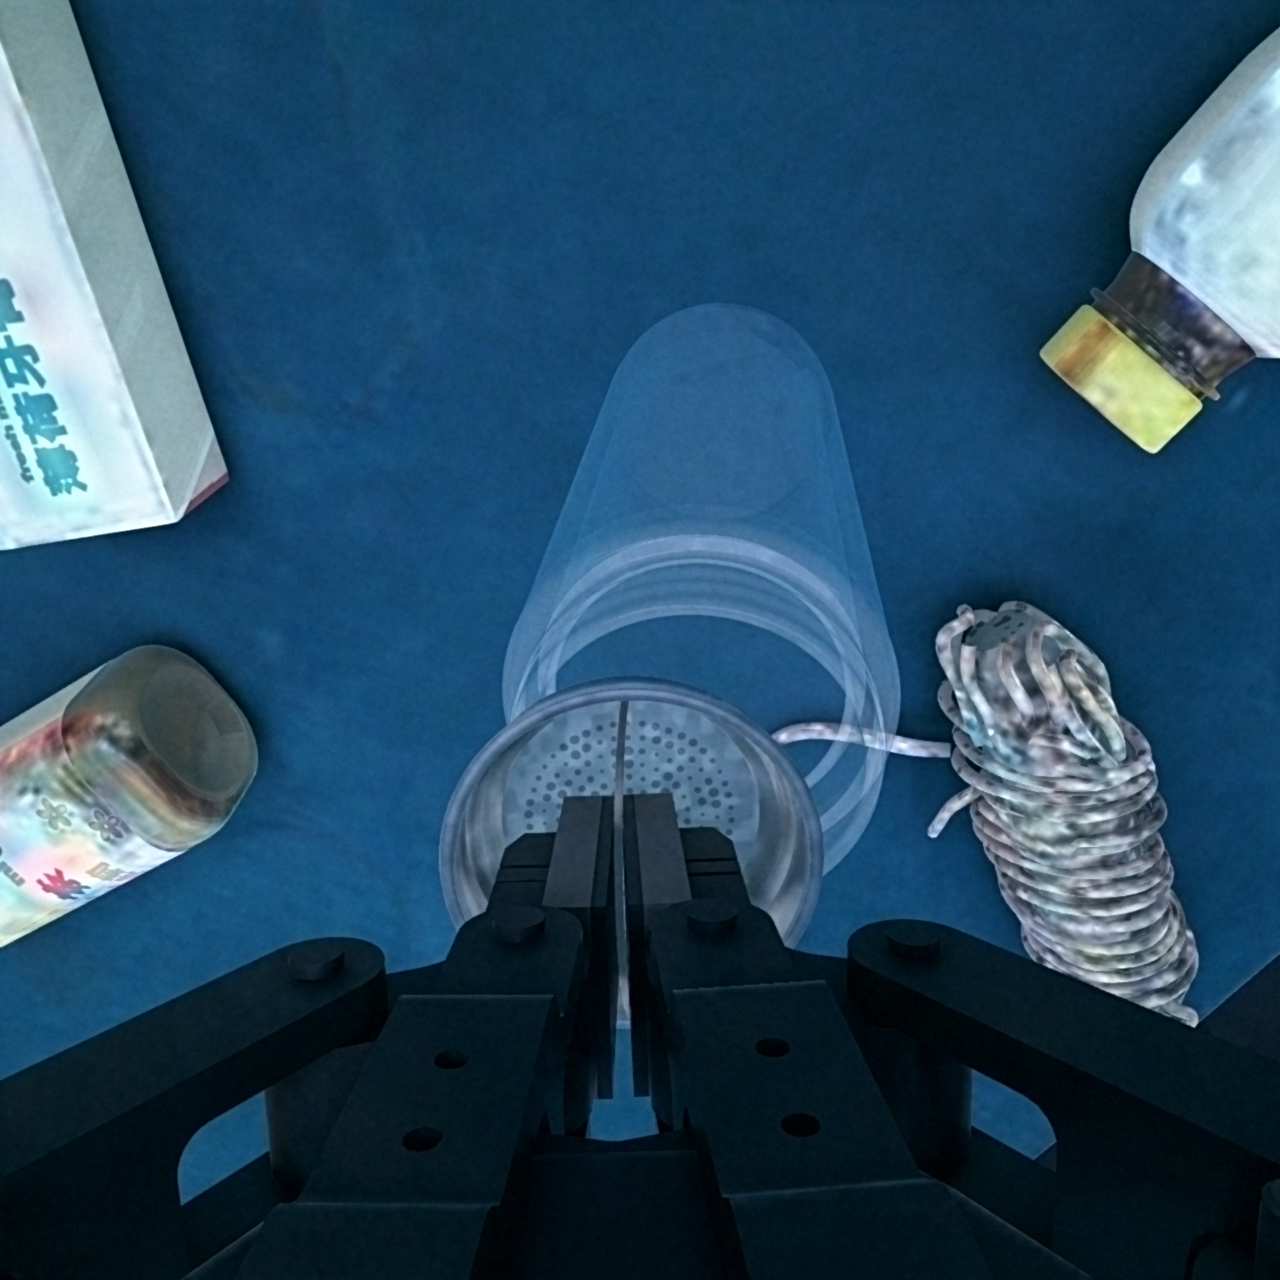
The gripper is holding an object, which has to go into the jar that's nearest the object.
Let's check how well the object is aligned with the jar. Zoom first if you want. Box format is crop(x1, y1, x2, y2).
crop(270, 340, 990, 1060)
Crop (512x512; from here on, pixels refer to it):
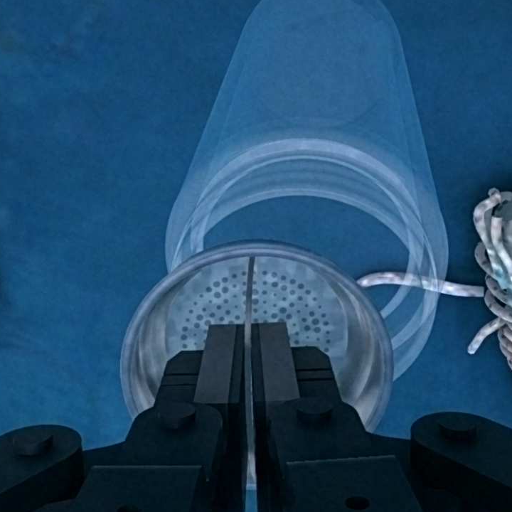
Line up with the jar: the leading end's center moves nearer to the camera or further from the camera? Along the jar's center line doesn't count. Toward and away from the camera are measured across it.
nearer
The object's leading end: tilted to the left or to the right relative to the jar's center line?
left
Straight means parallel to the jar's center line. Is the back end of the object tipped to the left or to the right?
right
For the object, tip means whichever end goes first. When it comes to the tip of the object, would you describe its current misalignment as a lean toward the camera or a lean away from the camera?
Away
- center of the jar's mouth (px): [301, 306]
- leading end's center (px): [256, 338]
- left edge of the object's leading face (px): [151, 330]
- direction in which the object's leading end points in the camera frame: [-0.02, -0.31, 0.95]
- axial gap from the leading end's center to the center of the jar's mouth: 12.6 mm
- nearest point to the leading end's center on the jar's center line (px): [298, 340]
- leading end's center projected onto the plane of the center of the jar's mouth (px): [261, 304]
